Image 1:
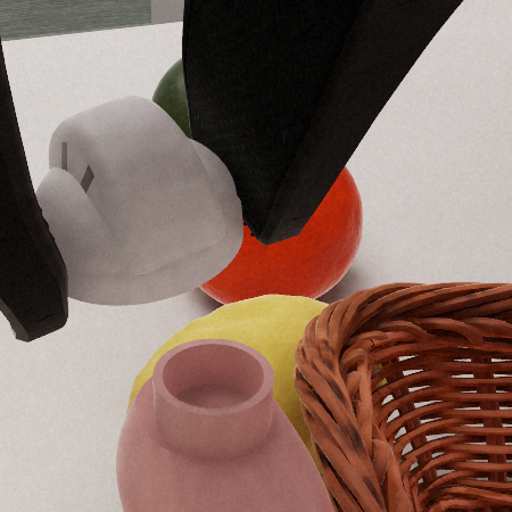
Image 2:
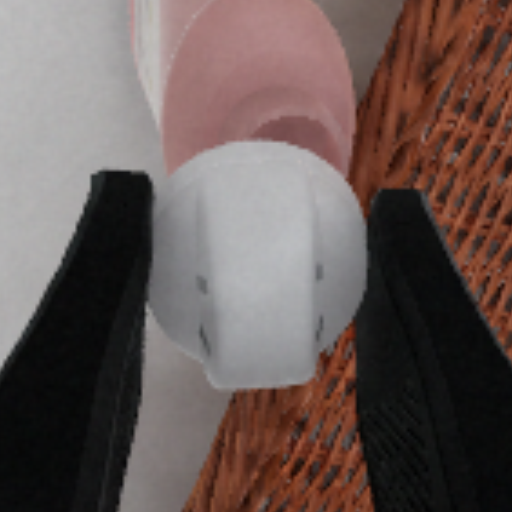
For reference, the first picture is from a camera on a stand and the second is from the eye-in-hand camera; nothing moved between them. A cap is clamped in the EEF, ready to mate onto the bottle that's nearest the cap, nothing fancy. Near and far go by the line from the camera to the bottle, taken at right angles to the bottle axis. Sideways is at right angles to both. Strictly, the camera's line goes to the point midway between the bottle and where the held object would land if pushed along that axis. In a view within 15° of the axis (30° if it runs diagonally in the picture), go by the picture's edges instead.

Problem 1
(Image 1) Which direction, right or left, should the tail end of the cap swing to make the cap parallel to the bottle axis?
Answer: Right
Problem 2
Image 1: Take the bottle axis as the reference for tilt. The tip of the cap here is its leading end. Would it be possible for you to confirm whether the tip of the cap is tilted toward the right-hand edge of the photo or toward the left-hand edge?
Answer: It is tilted toward the right-hand edge.
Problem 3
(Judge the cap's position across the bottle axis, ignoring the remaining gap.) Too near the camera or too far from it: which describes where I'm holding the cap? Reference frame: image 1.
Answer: Too near the camera.
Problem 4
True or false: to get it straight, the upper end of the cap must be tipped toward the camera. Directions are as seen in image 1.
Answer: False
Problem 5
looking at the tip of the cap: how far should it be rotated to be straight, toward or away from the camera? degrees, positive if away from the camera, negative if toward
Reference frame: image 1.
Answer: -4.1°
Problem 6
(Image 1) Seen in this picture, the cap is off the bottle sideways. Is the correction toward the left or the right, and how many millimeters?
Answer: Toward the right, 10.1 mm
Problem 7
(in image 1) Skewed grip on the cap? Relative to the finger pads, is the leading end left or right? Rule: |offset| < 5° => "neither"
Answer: neither
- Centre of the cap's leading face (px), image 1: [139, 244]
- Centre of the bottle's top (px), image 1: [212, 374]
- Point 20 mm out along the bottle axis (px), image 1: [212, 265]
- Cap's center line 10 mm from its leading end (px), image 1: [127, 180]
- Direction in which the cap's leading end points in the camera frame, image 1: [0.16, 0.74, 0.65]
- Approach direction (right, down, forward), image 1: [0.06, 0.80, 0.60]
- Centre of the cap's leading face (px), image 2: [253, 241]
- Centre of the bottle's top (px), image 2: [289, 165]
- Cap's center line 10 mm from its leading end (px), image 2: [258, 284]
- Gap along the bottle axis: 25.3 mm
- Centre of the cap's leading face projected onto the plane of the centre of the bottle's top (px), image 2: [221, 158]
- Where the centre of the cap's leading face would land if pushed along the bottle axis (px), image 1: [148, 386]
